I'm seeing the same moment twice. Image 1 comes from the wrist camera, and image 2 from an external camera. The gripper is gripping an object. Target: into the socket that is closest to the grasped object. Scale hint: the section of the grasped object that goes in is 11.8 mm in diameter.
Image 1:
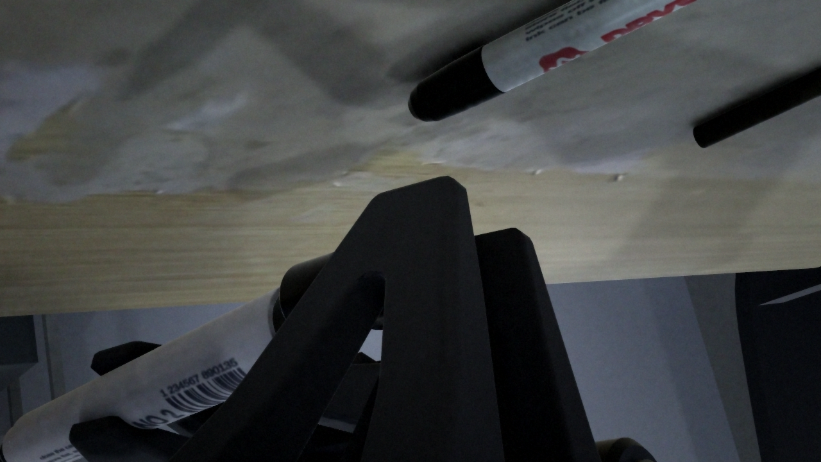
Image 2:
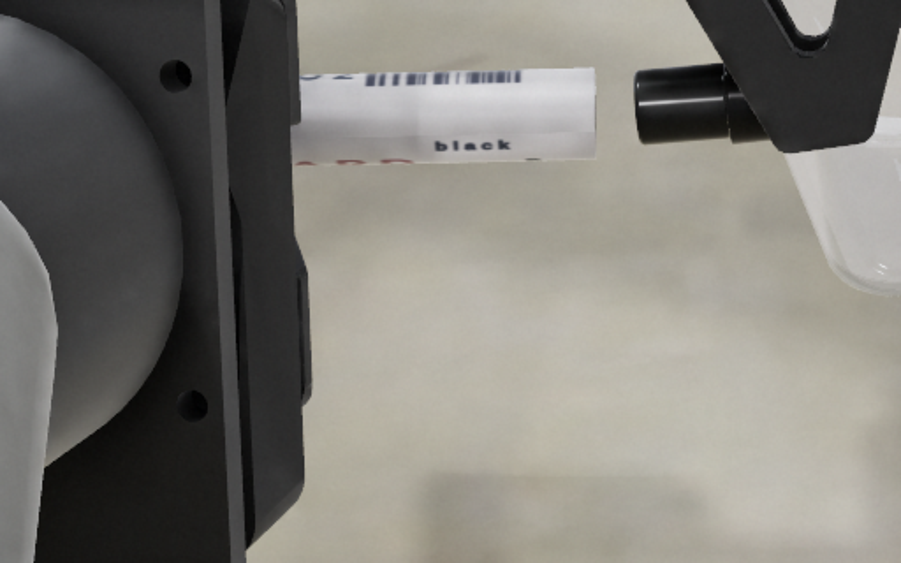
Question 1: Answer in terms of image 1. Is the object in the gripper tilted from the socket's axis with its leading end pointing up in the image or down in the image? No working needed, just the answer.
Up
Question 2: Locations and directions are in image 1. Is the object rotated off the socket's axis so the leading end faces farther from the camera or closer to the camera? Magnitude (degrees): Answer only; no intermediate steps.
Closer, 0.7 degrees
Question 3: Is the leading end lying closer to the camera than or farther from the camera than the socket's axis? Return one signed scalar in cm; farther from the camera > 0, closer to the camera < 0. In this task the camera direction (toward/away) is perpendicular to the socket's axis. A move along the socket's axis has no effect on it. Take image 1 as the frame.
-0.3
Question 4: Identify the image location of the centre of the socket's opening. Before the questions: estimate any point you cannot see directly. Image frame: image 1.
(304, 323)
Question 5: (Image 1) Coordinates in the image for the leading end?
(306, 301)
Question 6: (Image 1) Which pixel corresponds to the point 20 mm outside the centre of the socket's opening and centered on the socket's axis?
(386, 286)
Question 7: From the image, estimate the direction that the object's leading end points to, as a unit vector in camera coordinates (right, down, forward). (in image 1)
[-0.73, 0.23, 0.64]
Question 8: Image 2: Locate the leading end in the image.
(637, 108)
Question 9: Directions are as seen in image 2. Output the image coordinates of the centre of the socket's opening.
(595, 113)
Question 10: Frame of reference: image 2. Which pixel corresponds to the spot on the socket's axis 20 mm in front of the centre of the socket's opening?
(726, 110)
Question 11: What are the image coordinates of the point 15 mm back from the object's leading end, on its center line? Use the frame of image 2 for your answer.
(734, 99)
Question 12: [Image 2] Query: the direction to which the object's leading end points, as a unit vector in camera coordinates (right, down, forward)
[-0.98, 0.07, 0.16]
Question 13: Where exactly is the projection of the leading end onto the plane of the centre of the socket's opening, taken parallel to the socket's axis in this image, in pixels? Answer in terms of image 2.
(595, 109)
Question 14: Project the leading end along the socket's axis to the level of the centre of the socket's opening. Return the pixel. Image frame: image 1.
(281, 312)
